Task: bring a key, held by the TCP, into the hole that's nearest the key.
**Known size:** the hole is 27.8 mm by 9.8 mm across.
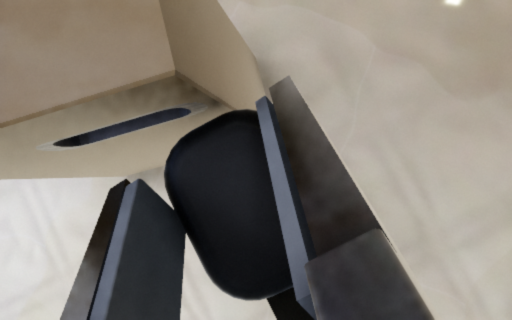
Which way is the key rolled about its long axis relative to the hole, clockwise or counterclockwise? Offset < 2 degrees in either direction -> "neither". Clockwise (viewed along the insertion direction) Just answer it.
neither

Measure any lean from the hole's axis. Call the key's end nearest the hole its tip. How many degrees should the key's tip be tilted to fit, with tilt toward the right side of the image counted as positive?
13°

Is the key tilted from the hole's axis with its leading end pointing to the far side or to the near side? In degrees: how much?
0 degrees

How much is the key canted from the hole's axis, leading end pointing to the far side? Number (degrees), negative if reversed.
0

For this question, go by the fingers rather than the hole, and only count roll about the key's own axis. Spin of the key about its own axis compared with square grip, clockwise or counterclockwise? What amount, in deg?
Clockwise, 6 degrees
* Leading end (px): [207, 122]
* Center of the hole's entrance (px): [122, 128]
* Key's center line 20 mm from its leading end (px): [252, 213]
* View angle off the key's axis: 81 degrees
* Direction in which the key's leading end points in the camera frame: [-0.45, -0.89, 0.02]
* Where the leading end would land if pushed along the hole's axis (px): [204, 109]
